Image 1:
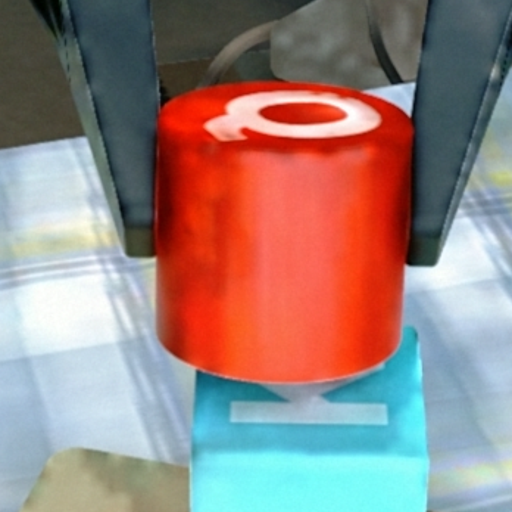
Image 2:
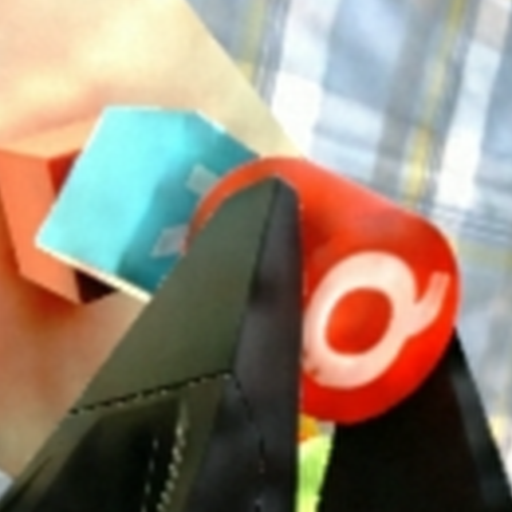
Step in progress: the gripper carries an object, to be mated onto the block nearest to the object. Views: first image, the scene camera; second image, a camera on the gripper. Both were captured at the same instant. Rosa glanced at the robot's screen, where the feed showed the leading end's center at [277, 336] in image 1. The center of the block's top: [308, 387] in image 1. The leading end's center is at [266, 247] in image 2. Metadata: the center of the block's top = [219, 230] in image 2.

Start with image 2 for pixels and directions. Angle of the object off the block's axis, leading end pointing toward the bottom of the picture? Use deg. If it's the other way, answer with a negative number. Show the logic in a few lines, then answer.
Leading end at [266, 247]
20 mm back along its center line: [337, 296]
If it were straight, that would be at [354, 269]
The difference has a component of 30.3 px toward the bottom of the picture
At about 7.18 px/mm, that's 30.3 / 7.18 = 4.2 mm
Its rear end leans asin(4.2 / 20) = 12° that way, so its leading end points toward the top of the picture
=> -12

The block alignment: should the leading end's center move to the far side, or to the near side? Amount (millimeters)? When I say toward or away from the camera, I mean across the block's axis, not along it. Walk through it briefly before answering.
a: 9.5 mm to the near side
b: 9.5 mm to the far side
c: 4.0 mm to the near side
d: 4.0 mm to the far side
Image 2: leading end at [266, 247], block at [219, 230]
Image 1: leading end at [277, 336], block at [308, 387]
Let g be the gap along the axis, d the offset away from image 2's camera, and s the offset downward in image 2
s ≈ 0.8 mm
In image 2 it looks 7.9 mm out along the axis: 0.59 g + 0.81 d = 7.9
In image 1 it looks 6.2 mm out along the axis: 0.8 g - 0.16 d + 0.58 s = 6.2
Solving: g = 8.0 mm, d = 4.0 mm
=> c

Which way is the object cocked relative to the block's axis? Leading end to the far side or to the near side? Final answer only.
Far side
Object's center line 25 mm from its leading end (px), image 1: [284, 142]
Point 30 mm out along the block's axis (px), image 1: [314, 183]
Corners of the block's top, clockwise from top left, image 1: [196, 318], [418, 322], [431, 462], [188, 458]
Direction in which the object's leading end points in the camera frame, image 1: [-0.02, 0.93, 0.38]
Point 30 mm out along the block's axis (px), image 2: [345, 261]
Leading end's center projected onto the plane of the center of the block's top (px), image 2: [237, 239]
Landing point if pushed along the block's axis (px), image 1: [276, 388]

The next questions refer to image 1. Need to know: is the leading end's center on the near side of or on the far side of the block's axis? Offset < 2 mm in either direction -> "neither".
neither

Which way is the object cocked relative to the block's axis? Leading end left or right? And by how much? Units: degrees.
Left, 1°
